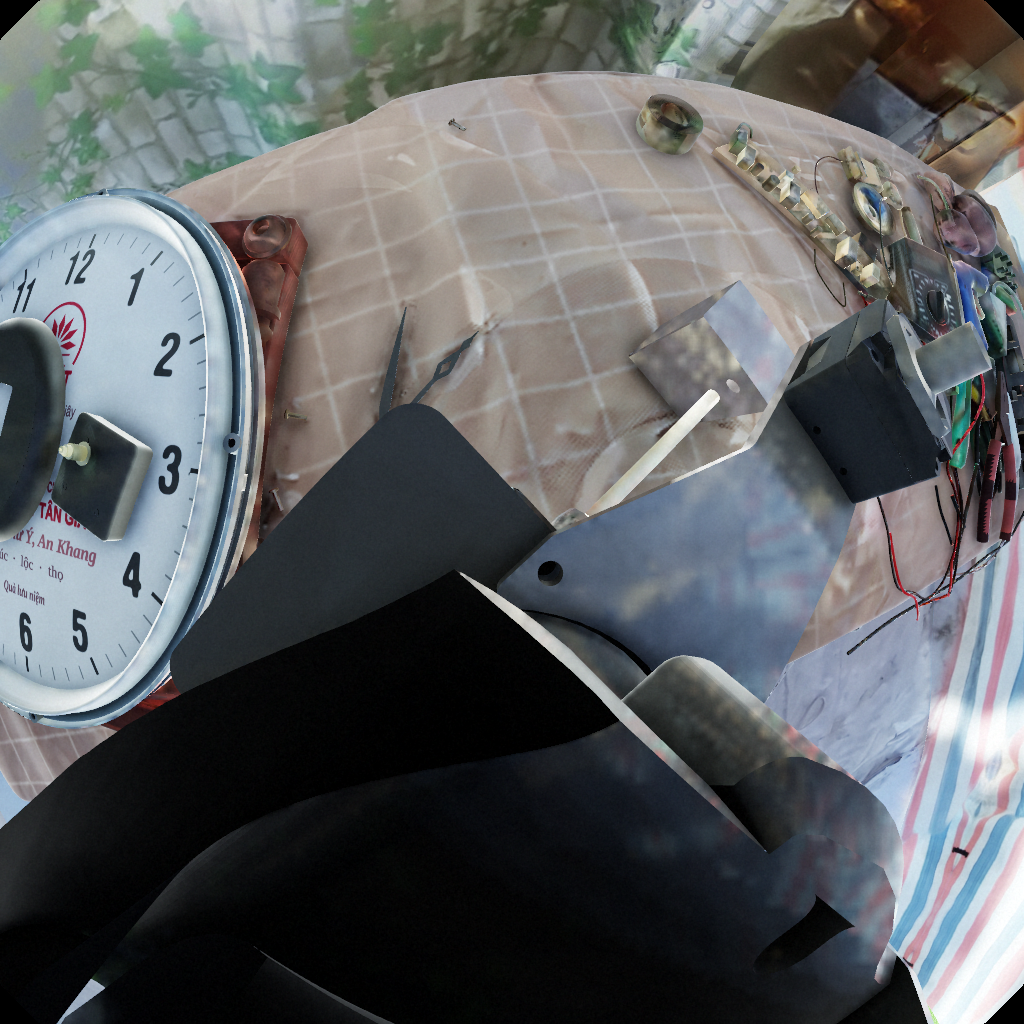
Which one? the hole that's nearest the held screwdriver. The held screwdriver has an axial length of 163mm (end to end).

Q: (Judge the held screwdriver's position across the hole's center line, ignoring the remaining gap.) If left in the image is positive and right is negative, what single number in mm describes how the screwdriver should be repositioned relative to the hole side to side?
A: -4 mm
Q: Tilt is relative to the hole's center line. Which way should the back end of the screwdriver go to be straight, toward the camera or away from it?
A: Away from the camera, by 7°.
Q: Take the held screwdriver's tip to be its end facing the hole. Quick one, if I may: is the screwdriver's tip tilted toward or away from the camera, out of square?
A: Away
